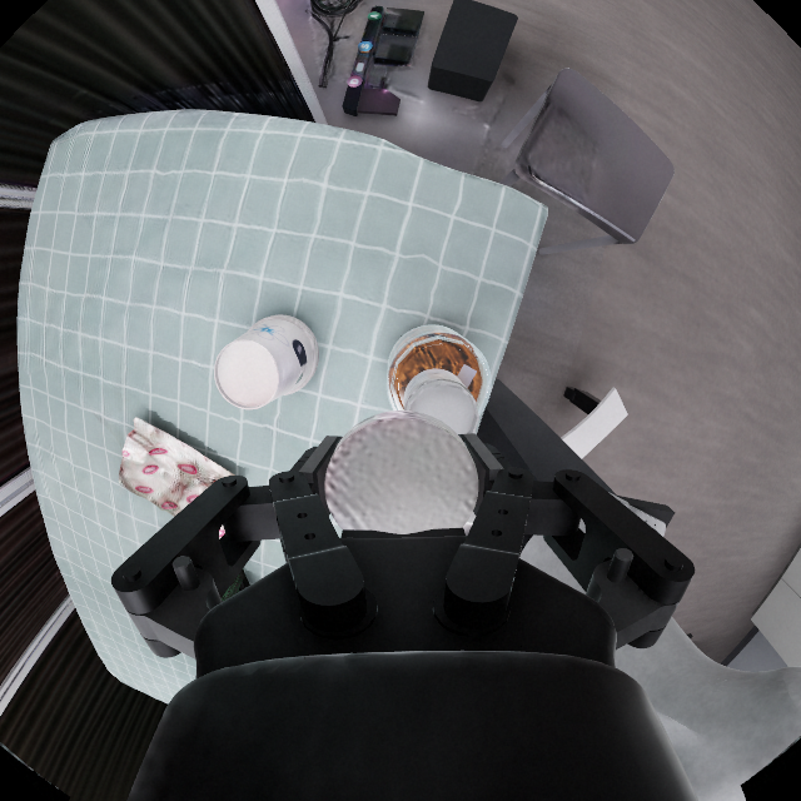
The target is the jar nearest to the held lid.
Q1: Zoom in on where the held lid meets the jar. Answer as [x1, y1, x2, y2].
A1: [210, 250, 560, 600]
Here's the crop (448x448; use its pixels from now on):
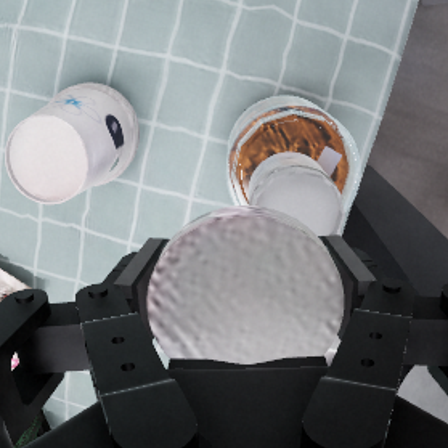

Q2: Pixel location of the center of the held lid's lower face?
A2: [245, 295]

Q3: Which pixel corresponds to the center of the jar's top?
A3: [298, 217]

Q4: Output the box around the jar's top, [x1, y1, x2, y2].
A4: [250, 171, 344, 259]

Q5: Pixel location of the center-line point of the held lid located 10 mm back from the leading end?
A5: [245, 310]

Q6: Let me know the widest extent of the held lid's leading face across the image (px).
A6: 185

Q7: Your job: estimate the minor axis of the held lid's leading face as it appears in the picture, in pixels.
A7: 166

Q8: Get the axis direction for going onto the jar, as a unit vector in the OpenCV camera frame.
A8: [-0.02, -0.30, 0.95]

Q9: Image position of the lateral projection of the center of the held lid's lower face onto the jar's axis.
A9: [338, 331]

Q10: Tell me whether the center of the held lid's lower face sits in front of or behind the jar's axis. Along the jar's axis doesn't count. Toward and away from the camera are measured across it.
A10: In front

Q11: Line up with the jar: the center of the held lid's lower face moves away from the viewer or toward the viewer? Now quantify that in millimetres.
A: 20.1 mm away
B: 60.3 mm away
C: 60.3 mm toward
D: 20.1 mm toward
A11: A

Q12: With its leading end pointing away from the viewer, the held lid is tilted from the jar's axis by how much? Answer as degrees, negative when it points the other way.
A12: 5

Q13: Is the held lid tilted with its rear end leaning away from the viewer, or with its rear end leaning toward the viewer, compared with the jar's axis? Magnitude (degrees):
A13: 5 degrees toward

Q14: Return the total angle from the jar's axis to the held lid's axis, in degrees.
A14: 5
